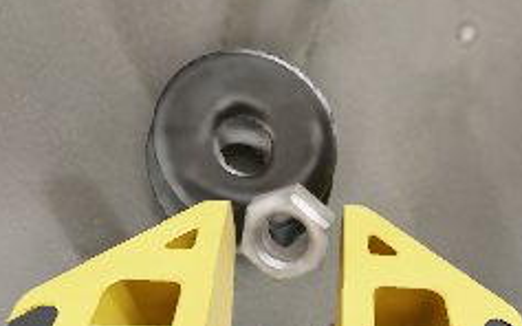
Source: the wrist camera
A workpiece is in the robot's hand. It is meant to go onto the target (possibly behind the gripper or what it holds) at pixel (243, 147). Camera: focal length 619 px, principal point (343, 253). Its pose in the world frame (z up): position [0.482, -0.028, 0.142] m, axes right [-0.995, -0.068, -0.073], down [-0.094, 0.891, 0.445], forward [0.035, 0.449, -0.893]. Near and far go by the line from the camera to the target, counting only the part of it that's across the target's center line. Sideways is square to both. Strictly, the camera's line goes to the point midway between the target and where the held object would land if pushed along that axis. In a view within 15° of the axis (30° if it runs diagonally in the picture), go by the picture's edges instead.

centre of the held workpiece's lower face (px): (291, 227)
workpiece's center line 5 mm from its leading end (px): (286, 236)
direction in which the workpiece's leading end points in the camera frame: [0.09, -0.36, 0.93]
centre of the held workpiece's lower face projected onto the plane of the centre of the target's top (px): (310, 173)
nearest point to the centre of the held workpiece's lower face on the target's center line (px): (207, 196)
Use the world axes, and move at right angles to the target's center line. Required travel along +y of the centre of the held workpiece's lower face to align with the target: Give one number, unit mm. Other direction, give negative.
-4.8
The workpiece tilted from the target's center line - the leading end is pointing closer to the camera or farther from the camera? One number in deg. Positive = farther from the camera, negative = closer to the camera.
4
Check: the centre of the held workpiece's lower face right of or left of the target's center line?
right
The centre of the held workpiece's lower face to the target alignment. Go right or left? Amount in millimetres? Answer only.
left, 16.4 mm
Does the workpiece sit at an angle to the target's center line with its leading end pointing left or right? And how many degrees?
right, 3°
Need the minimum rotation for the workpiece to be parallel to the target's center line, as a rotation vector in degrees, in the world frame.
[-5, -1, 0]
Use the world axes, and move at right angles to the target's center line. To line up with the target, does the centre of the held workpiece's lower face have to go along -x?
no
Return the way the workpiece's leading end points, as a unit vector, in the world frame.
[-0.02, 0.09, -1.00]
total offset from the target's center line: 16.6 mm
